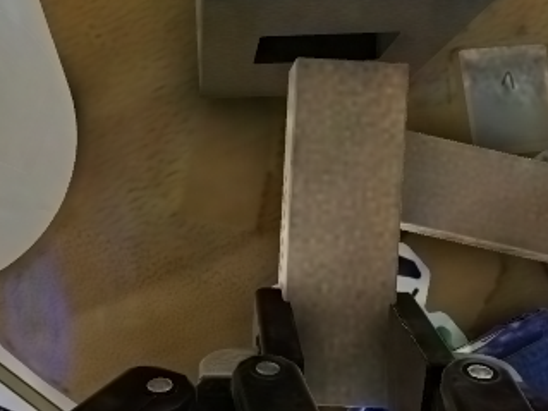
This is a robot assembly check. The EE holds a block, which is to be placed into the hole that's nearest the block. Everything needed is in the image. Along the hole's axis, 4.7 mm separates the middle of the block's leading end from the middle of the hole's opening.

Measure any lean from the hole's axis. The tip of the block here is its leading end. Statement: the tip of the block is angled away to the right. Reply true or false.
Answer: true
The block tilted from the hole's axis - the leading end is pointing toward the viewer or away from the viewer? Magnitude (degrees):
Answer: 3 deg toward
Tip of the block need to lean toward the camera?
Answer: No
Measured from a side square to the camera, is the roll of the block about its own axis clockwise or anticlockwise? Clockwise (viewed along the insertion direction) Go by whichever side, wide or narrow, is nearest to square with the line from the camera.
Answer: Clockwise
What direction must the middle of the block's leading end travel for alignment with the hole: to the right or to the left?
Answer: Left
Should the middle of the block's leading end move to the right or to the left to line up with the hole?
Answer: Left
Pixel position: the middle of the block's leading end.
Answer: [346, 66]
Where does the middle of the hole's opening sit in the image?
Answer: [323, 48]
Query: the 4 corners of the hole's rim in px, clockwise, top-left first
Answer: [260, 36], [401, 31], [378, 59], [252, 64]
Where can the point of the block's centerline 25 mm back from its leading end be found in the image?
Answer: [340, 177]
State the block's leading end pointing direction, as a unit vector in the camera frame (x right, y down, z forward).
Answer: [0.05, -1.00, -0.04]
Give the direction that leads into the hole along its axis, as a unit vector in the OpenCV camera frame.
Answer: [-0.05, -1.00, 0.04]
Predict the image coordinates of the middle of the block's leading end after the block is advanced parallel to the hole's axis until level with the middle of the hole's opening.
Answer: [345, 46]
